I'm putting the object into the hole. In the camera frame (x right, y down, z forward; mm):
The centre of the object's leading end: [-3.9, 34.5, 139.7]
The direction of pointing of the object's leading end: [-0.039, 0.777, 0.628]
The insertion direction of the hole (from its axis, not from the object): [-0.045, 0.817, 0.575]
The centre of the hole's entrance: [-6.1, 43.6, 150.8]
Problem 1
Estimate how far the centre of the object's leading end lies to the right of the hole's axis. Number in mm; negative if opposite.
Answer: 1.6
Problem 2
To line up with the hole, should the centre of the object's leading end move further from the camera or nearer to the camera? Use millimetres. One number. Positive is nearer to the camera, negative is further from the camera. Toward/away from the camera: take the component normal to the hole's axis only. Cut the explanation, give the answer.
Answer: -3.9
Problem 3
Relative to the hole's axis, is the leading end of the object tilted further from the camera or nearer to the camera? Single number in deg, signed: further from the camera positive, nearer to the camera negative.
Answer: 4
